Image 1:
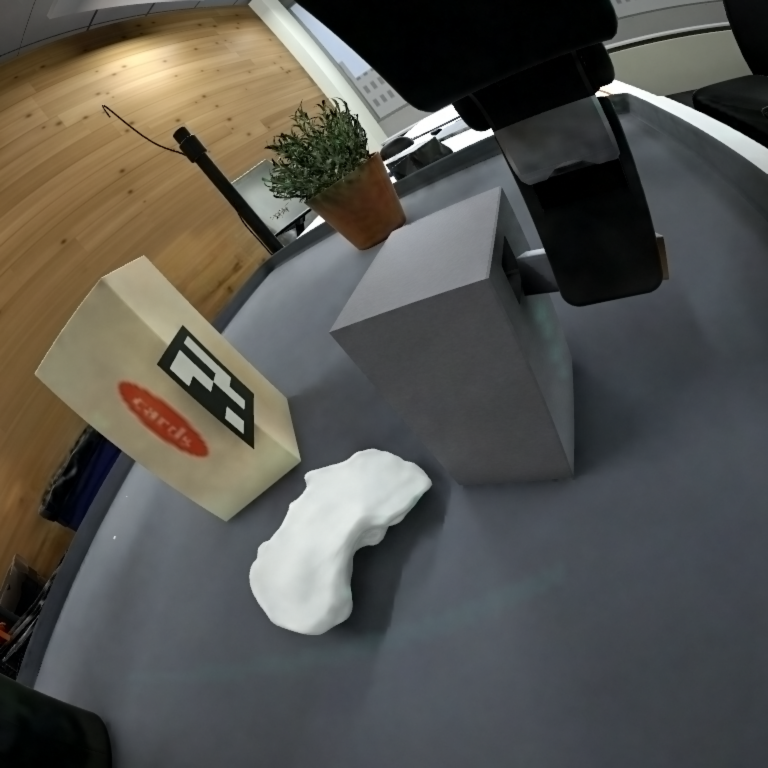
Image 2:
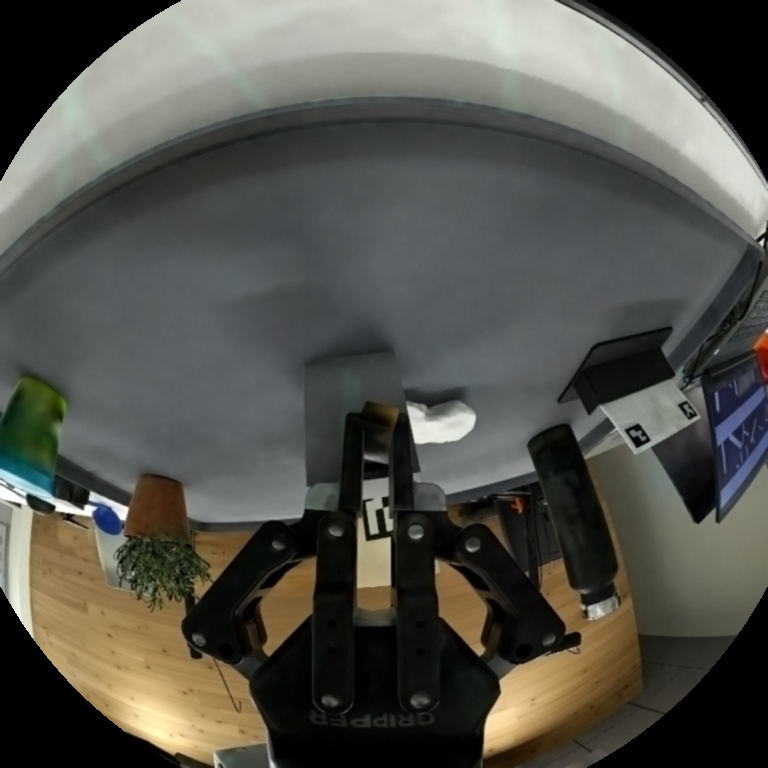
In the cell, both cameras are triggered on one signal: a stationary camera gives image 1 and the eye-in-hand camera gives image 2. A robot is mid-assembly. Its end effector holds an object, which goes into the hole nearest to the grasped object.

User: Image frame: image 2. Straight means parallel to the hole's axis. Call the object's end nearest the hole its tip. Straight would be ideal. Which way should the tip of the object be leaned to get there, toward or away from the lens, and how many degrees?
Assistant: Away from the lens, 5.9°
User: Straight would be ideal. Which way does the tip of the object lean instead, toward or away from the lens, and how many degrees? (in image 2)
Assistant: Toward the lens, 5.9°
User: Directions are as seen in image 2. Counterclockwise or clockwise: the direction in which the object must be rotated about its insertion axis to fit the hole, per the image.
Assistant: counterclockwise
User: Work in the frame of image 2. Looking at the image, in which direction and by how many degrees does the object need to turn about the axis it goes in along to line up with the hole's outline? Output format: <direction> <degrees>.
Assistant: counterclockwise 23.1
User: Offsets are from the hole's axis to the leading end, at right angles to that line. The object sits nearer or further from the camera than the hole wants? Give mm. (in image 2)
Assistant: Further, 1.9 mm.
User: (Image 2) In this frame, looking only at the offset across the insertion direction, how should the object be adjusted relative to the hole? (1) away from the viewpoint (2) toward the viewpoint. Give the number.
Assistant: 2
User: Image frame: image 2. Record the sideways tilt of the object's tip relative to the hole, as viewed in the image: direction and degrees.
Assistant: Left, 3.8°
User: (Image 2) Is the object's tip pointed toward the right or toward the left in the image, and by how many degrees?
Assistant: Toward the left, 3.8°
